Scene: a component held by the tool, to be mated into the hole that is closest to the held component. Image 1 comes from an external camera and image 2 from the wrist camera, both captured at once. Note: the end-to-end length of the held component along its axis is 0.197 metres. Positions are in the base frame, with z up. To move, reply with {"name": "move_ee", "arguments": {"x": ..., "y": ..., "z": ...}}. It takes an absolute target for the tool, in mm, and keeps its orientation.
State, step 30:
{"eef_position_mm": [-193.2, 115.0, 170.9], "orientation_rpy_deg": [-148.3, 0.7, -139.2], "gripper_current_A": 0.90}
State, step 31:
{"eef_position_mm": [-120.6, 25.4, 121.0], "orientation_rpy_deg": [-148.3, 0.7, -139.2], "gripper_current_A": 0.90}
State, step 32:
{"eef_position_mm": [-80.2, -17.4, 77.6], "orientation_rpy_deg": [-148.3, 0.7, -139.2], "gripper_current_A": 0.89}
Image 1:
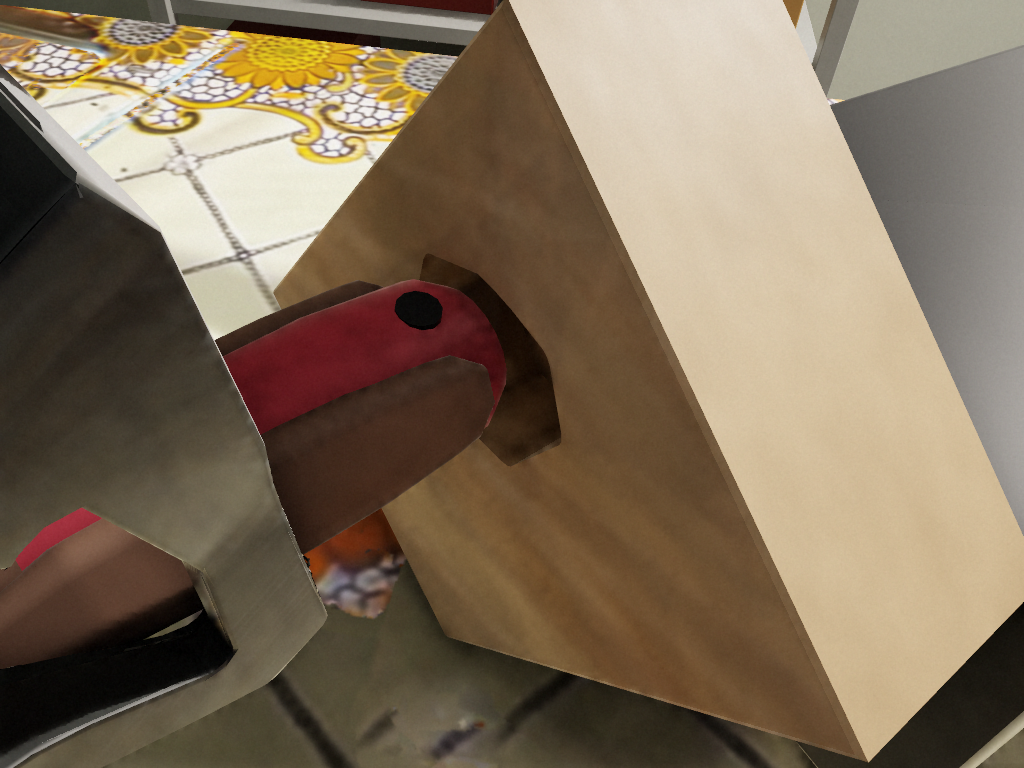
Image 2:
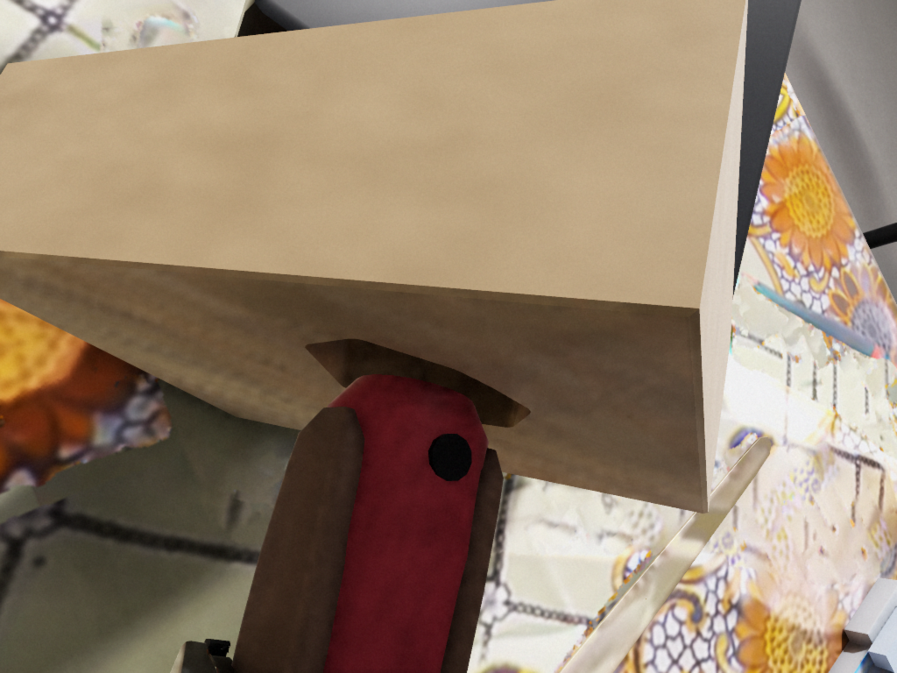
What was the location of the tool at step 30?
[-193.2, 115.0, 170.9]

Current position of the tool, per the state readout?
[-80.2, -17.4, 77.6]
